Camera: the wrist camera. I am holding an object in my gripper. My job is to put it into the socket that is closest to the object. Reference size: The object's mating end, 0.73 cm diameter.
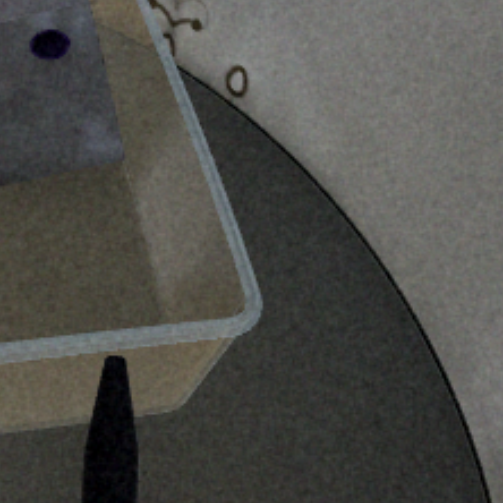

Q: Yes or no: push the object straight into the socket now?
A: No. Tilt the object's rear end 9° right, pivoting on its leading end. Move the object 4.7 mm left and 2.5 mm to the near side. Then guide it straight in.
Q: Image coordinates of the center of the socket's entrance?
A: (49, 45)
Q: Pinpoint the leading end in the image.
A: (115, 354)
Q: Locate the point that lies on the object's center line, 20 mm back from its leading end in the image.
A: (111, 459)
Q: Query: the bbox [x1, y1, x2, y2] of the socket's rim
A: [32, 31, 67, 57]
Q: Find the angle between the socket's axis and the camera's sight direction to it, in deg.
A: 38°
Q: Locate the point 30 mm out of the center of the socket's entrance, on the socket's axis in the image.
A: (60, 123)
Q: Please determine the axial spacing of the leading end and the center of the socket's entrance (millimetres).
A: 88.6 mm
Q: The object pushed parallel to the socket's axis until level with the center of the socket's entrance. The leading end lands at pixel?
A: (68, 49)
